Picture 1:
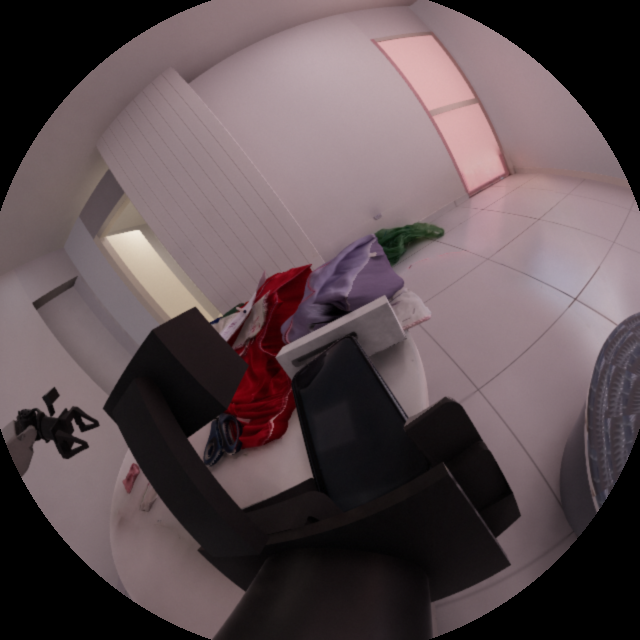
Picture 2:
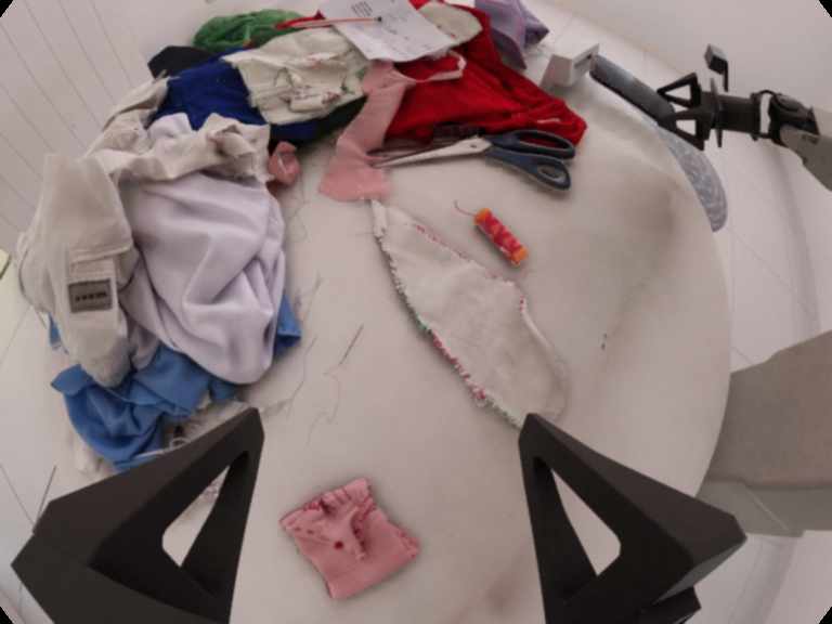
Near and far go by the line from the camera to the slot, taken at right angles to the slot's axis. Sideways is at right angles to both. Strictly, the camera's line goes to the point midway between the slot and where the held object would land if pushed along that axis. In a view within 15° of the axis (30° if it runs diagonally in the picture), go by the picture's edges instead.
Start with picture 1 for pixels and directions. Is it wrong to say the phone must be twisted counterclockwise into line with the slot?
Yes
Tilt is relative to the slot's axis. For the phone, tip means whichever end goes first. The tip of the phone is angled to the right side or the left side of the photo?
It is angled to the left side.
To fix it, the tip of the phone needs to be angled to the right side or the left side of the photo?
It needs to be angled to the right side.
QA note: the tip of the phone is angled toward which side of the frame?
Left
